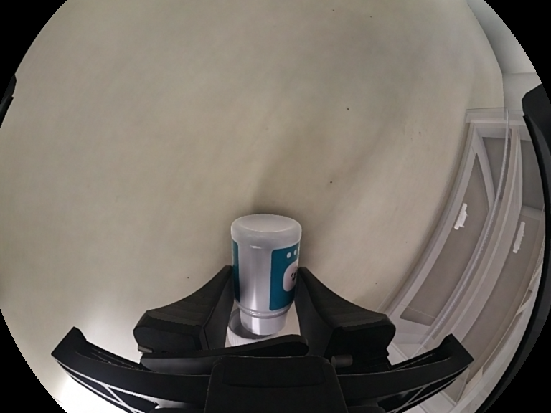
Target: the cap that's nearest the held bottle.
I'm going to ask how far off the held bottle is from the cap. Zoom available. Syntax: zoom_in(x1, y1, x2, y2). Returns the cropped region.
zoom_in(140, 180, 340, 380)
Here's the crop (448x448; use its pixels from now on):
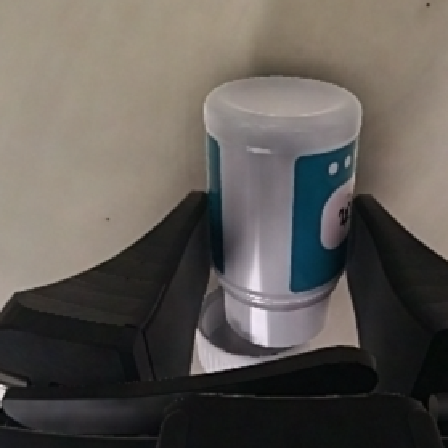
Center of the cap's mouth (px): (253, 315)
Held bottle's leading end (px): (277, 310)
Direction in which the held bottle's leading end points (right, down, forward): [-0.04, 0.98, 0.21]
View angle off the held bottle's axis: 46°
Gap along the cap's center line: 2.4 mm
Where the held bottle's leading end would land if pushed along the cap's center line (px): (277, 315)
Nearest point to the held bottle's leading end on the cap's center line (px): (253, 309)
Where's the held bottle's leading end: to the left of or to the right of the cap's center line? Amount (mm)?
Right, 7.1 mm
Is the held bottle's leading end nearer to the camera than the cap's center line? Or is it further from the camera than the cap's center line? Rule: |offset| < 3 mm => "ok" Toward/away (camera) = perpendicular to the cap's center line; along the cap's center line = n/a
ok
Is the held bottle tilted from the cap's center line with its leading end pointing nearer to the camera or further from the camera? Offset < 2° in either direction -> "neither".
neither
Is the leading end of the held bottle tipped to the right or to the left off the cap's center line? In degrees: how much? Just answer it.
Right, 1°
